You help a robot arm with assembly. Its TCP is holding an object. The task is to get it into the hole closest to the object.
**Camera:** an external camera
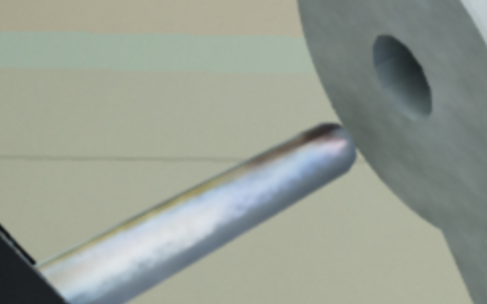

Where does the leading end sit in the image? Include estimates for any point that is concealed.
[346, 140]

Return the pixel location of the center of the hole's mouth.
[401, 78]

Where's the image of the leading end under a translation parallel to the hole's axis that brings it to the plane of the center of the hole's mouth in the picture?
[382, 121]

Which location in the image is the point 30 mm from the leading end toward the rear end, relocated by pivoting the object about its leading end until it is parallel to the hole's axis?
[132, 256]

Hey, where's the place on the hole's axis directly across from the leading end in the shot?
[364, 98]

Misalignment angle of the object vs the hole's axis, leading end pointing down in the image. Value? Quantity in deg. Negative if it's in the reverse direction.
-0.1

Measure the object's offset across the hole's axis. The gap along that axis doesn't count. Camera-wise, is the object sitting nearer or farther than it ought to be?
farther

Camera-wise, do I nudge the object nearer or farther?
nearer

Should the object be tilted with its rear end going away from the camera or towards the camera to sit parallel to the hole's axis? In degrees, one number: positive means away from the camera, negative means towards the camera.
0.2

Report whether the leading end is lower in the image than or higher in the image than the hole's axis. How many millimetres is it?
Lower, 3.5 mm
